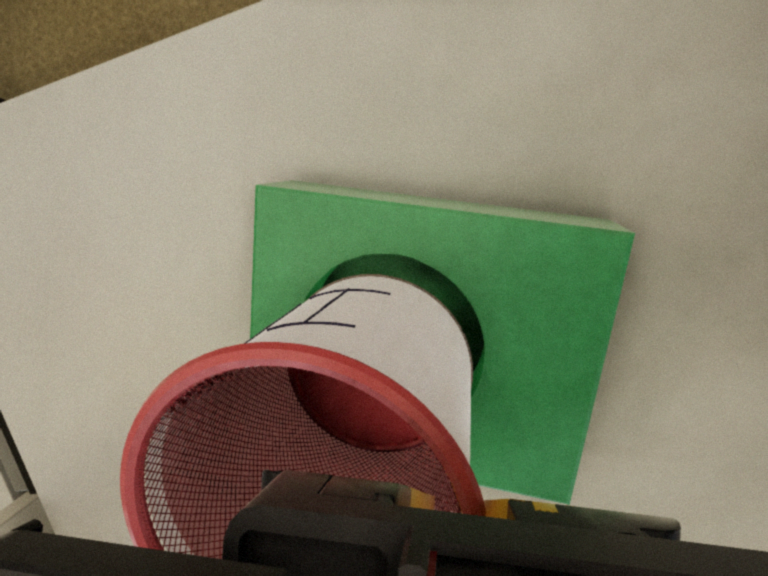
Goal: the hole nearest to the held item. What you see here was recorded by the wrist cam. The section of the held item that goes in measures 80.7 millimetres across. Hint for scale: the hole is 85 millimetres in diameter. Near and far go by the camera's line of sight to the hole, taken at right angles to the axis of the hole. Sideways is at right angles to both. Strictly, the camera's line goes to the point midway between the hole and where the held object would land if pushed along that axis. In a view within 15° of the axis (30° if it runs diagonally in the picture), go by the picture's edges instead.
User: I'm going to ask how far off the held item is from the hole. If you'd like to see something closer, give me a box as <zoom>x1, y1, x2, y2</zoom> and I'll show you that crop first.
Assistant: <zoom>210, 140, 610, 540</zoom>
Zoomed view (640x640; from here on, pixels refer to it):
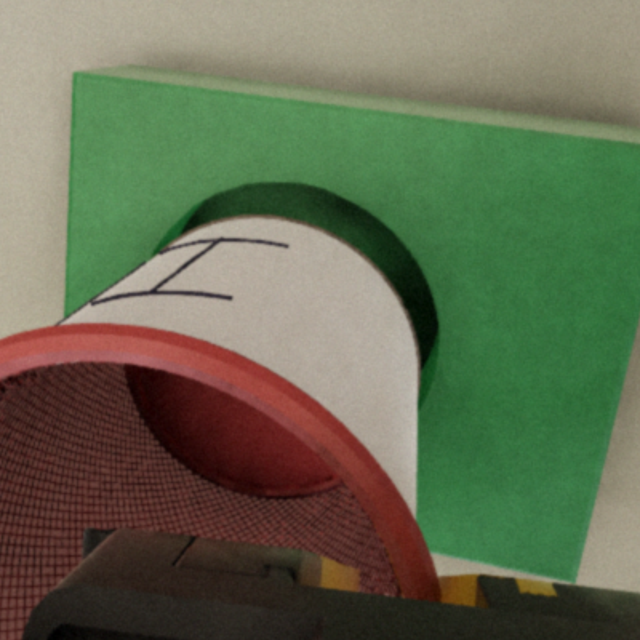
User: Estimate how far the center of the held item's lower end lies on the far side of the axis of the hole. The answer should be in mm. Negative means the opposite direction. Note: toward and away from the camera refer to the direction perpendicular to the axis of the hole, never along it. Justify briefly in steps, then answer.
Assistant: Leading end at (266, 361), hole at (281, 334)
Gap along the axis ≈ 10.5 mm
Pushed straight in, it lands at (274, 346)
Its miss has a component of 13.7 px further from the camera
Scale that way ≈ 3.34 px/mm
Offset = 13.7 / 3.34 = 4.1 mm
Answer: 4.1
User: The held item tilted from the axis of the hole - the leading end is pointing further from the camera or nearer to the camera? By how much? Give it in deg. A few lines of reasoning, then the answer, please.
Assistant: Leading end at (266, 361)
50 mm back along its center line: (215, 457)
If it were straight, that would be at (215, 457)
The difference has a component of 0.9 px further from the camera
At about 4.24 px/mm, that's 0.9 / 4.24 = 0.2 mm
Its rear end leans asin(0.2 / 50) = 0° that way
Answer: 0 degrees
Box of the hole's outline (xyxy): [135, 181, 438, 474]
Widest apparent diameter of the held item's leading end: 304 px
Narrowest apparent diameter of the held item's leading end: 274 px
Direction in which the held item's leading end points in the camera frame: [0.20, -0.25, 0.95]
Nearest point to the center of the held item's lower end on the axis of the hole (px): (273, 349)
